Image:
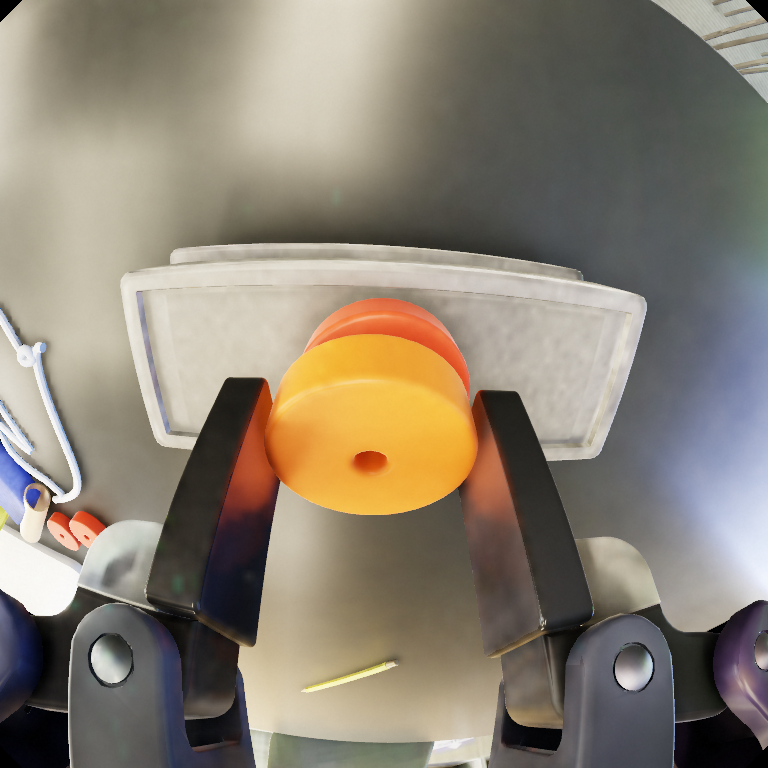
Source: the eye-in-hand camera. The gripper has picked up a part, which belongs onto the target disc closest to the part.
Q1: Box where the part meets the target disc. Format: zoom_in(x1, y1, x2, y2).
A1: zoom_in(230, 190, 590, 550)
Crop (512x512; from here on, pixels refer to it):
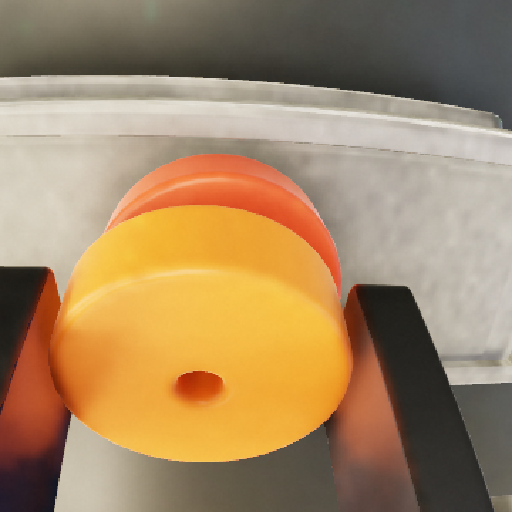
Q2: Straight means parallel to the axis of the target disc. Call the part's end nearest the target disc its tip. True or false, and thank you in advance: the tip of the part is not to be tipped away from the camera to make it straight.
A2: False
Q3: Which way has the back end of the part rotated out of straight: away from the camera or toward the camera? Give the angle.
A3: Away from the camera, 13°
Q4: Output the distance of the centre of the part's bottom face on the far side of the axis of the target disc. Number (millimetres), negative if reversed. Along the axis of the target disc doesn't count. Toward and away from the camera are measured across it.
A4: 0.3
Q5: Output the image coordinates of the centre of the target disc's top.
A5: (216,299)
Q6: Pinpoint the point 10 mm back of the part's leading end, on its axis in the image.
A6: (200,379)
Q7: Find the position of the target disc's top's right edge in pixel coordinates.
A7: (343,300)
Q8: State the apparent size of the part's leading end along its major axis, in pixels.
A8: 269
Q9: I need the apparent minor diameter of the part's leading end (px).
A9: 197
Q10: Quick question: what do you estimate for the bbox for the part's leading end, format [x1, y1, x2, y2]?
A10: [67, 200, 336, 398]
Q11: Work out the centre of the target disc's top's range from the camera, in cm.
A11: 6.8 cm
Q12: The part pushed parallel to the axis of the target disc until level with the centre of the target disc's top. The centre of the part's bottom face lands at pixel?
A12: (202,301)
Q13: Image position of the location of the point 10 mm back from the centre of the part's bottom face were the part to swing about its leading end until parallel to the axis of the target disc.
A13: (200,365)
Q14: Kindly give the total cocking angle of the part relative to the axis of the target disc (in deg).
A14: 13
